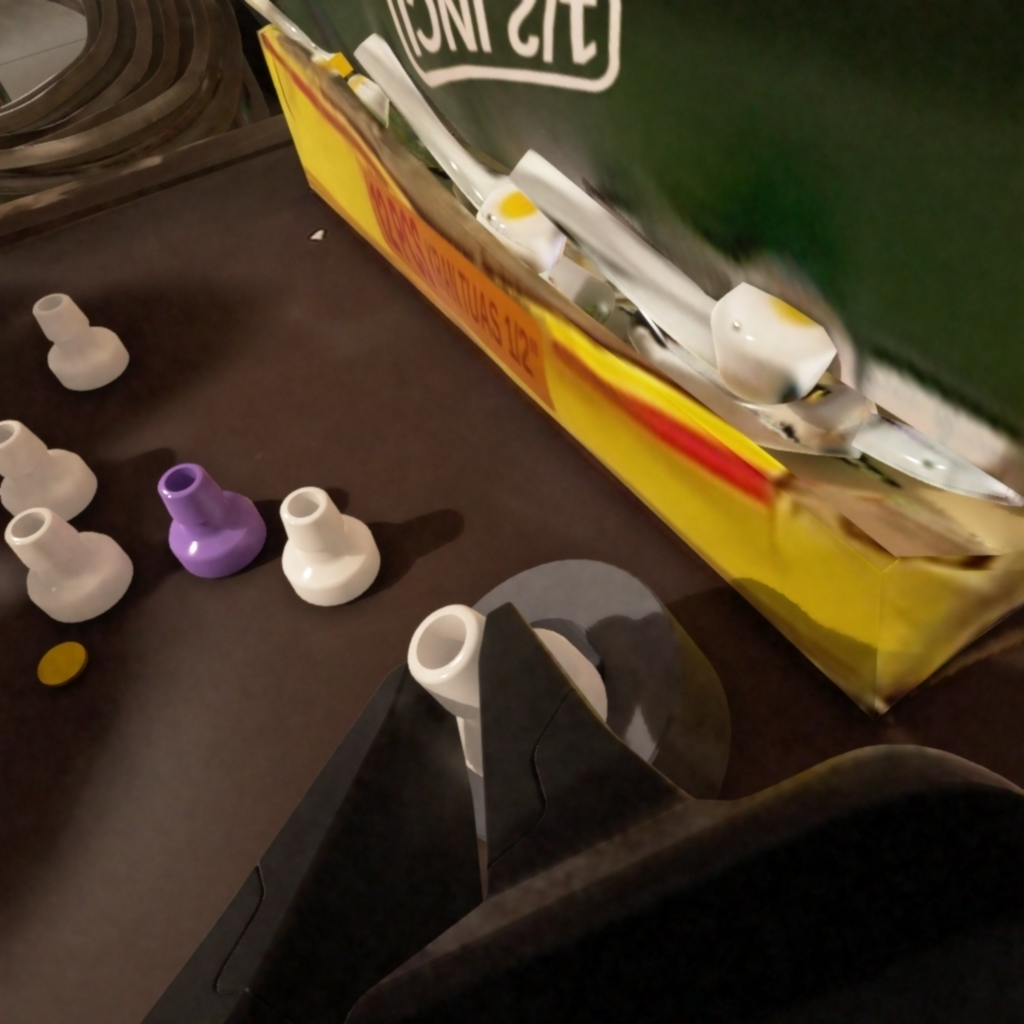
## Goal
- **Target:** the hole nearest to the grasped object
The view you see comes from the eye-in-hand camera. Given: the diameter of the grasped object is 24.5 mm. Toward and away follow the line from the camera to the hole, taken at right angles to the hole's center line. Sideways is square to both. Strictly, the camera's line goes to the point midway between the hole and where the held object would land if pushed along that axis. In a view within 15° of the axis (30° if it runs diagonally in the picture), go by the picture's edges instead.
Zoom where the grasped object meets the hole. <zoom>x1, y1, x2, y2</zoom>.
<zoom>290, 500, 750, 960</zoom>
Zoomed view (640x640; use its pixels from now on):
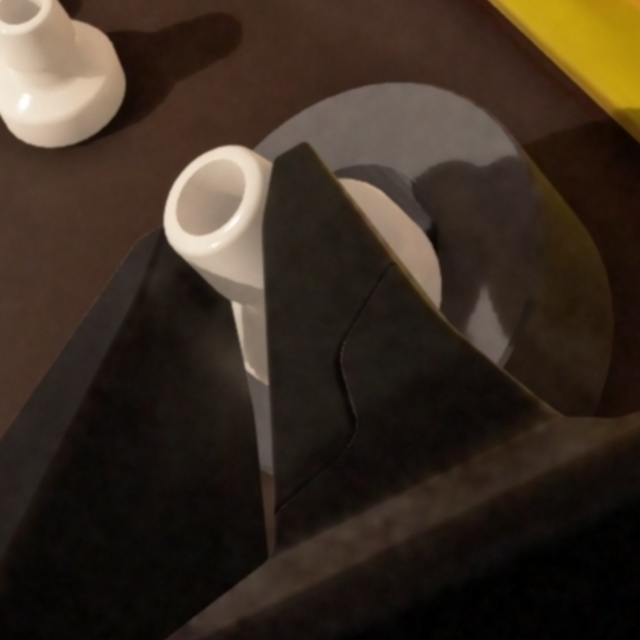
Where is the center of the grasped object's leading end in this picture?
(347, 304)
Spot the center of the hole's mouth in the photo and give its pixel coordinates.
(342, 257)
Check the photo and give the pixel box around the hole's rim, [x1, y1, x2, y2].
[255, 164, 436, 361]
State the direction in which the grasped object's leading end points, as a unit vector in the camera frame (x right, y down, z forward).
[0.51, 0.56, 0.65]
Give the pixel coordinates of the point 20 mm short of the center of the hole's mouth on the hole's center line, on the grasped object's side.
(253, 184)
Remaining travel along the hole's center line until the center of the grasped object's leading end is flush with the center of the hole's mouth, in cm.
0.30 cm
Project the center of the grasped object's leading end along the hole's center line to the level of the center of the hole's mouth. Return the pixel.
(359, 313)
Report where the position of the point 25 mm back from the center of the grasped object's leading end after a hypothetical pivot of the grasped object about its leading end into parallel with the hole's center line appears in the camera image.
(225, 209)
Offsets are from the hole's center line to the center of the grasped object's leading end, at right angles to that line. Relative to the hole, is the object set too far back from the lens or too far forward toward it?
Too far forward toward the lens, 7.3 mm.
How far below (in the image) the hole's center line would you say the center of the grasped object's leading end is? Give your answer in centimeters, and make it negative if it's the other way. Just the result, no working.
0.40
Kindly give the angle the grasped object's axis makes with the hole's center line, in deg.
1 deg
